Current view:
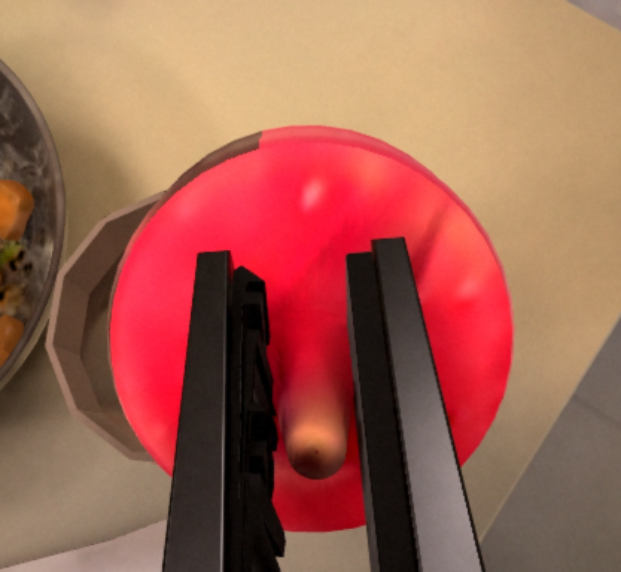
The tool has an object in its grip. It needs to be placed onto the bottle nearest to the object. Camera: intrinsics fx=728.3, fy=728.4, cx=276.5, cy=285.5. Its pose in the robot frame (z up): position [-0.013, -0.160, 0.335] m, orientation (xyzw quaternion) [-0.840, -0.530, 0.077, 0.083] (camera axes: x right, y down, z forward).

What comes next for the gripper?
Swing the object's rear end 23° up in the image, pivoting on its leading end. Move the object 23.1 mm left and 0.8 mm up in the image. Then push it straight on.

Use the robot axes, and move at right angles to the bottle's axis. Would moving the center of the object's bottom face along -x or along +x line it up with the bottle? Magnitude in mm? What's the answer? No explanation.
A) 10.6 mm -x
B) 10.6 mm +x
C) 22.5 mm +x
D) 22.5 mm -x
A

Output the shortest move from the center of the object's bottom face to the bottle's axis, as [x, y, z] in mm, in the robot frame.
[-10.6, -20.5, 0.0]

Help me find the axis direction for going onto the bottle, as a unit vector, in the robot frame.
[0.00, 0.00, -1.00]
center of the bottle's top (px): [186, 322]
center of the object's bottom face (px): [306, 309]
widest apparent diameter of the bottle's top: 283 px
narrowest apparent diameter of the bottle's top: 271 px
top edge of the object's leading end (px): [305, 124]
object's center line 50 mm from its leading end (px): [309, 409]
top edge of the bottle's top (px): [190, 188]
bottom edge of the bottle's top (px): [182, 468]
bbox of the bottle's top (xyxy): [46, 189, 327, 467]

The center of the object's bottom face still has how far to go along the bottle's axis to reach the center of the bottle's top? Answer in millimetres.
Unclear when looking along the axis: about 6 to 21 mm. A side view would help.
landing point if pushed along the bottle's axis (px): [306, 325]
